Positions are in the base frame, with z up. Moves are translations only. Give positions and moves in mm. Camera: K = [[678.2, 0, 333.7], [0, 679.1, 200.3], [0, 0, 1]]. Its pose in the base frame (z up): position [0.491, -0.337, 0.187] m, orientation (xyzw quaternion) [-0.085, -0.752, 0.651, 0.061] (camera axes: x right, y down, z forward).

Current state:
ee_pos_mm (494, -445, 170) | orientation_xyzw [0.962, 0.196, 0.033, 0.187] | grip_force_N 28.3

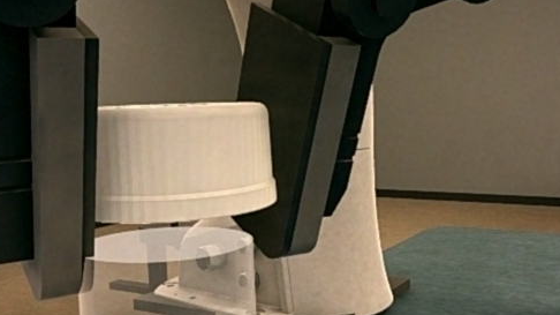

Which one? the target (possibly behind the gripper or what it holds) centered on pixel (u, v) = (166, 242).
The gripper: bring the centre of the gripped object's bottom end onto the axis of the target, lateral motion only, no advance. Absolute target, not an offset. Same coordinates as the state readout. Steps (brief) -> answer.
Now at (494, -445, 170)
Move by (2, 6, 0)
x: 494 + 2 = 496
y: -445 + 6 = -439
z: 170 + 0 = 170
Answer: (496, -439, 170)
